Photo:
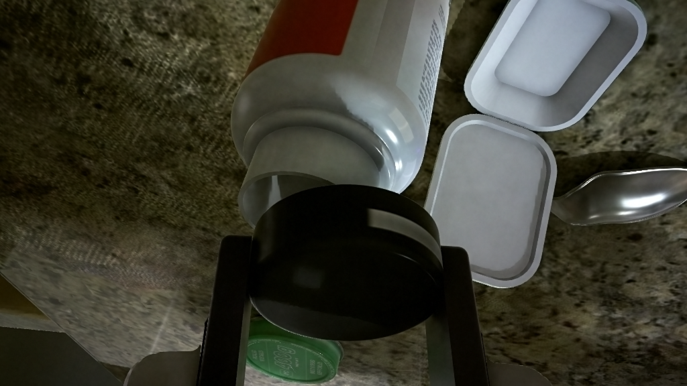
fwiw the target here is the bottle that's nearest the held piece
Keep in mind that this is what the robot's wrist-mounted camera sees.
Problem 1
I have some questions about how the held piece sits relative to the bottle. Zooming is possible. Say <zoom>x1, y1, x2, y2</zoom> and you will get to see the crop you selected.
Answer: <zoom>230, 6, 610, 386</zoom>
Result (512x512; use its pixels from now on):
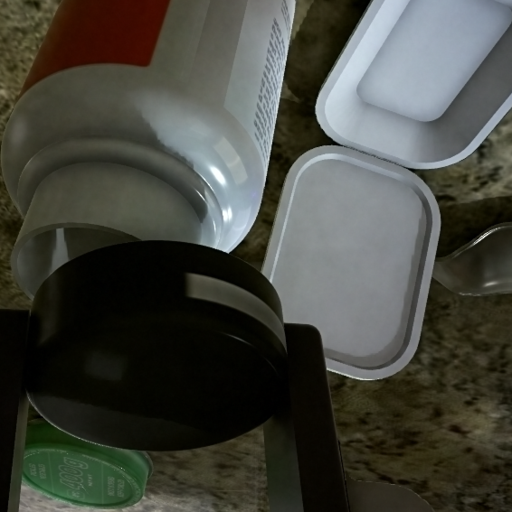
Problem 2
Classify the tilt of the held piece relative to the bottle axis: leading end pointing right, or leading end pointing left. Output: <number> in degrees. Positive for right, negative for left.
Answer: -11
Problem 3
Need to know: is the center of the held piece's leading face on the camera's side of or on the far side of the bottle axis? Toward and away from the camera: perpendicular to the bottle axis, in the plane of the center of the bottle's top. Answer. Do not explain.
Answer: camera's side
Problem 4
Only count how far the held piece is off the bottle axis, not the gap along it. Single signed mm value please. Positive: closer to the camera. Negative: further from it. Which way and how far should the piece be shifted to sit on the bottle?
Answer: -8
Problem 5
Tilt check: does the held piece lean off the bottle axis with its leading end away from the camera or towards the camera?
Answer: away
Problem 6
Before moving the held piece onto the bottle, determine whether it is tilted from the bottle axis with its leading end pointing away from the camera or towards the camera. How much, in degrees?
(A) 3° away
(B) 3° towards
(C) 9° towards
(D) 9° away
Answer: A
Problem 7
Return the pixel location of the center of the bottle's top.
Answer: (98, 282)
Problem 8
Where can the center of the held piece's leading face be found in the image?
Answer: (156, 317)
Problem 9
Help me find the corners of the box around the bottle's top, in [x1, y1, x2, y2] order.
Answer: [10, 222, 186, 334]
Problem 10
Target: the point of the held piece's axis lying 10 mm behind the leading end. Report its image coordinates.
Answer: (156, 371)
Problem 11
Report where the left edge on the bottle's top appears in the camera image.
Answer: (9, 258)
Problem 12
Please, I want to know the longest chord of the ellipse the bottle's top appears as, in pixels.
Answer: 183 px
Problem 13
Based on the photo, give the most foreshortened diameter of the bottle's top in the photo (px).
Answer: 104 px
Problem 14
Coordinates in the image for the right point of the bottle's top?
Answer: (187, 306)
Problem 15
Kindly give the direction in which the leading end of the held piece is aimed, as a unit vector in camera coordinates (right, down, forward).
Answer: [0.00, -0.78, 0.63]
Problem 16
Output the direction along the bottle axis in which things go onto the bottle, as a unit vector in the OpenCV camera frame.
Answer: [0.20, -0.77, 0.61]
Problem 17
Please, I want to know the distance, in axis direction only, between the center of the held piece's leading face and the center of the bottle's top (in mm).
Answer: 9 mm
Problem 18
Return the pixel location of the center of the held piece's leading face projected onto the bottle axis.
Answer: (86, 323)
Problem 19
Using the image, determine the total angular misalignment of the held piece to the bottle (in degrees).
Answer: 11°
